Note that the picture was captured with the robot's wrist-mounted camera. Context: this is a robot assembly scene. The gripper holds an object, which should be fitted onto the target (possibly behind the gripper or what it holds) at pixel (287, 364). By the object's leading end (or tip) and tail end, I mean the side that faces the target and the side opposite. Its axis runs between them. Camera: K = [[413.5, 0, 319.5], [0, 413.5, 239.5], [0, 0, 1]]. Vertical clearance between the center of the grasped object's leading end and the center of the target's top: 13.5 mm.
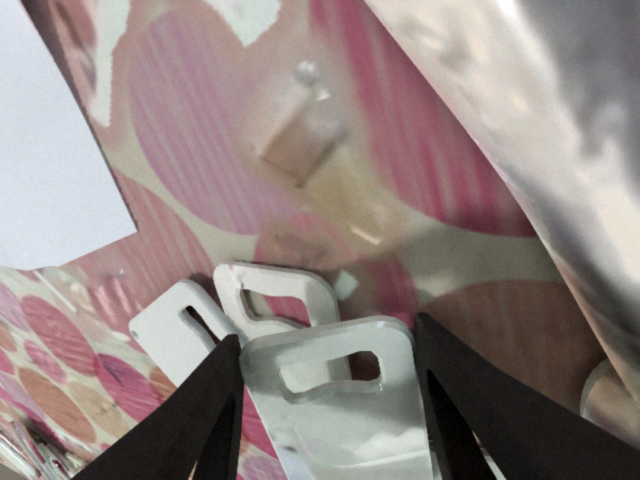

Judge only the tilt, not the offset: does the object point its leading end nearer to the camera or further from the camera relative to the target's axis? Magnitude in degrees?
further, 13°
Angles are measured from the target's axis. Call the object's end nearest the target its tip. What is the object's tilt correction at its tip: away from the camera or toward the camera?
The tip needs 13° toward the camera.
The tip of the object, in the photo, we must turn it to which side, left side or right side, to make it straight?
right
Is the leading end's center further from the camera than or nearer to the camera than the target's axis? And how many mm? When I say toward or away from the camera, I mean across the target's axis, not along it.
nearer, 12.9 mm
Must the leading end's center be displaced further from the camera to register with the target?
yes
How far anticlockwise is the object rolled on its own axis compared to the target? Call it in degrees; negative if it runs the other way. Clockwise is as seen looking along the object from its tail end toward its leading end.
2
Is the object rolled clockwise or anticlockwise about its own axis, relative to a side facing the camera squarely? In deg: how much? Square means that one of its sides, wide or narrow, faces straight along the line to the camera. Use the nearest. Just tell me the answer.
anticlockwise, 7°
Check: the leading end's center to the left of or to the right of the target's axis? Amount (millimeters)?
right, 26.8 mm
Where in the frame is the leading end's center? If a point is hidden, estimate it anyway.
(345, 420)
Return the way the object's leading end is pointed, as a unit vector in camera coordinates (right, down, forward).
[-0.02, -0.51, 0.86]
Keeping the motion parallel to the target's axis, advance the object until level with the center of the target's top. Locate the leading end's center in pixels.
(361, 388)
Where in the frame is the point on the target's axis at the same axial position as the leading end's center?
(268, 392)
